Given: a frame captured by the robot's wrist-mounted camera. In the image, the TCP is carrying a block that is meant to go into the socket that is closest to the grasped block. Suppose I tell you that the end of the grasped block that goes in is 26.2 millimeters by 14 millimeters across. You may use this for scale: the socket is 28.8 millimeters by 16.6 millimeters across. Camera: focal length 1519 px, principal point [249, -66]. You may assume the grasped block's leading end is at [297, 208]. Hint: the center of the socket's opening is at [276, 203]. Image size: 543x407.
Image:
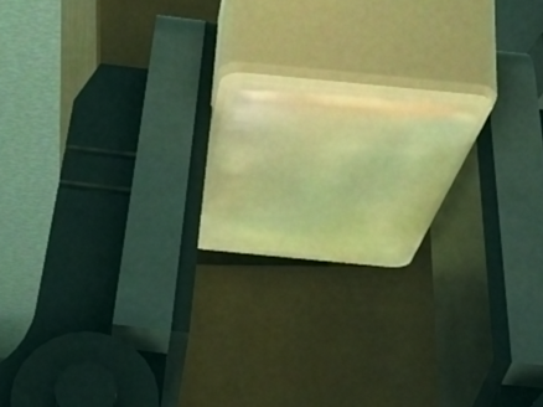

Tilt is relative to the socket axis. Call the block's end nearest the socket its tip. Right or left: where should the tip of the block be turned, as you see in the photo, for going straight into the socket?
left
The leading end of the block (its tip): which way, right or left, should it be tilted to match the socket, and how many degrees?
Left, 7.2°
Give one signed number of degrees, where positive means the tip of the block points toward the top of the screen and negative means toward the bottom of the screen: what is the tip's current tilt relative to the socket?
-6.0
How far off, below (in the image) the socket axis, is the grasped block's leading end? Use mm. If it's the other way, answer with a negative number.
+7
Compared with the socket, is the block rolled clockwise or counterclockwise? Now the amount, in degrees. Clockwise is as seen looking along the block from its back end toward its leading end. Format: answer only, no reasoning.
clockwise, 8.1°
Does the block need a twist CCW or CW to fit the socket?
It needs an 8.1° twist CCW.
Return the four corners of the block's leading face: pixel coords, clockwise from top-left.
[196, 143], [404, 167], [402, 275], [184, 251]
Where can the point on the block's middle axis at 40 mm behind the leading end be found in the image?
[352, 34]
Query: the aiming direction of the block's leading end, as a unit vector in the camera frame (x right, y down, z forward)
[-0.10, 0.57, 0.82]
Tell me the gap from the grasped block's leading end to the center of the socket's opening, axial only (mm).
20 mm
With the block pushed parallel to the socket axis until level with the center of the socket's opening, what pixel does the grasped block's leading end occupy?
[257, 256]
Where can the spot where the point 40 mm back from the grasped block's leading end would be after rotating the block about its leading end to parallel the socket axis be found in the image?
[405, 77]
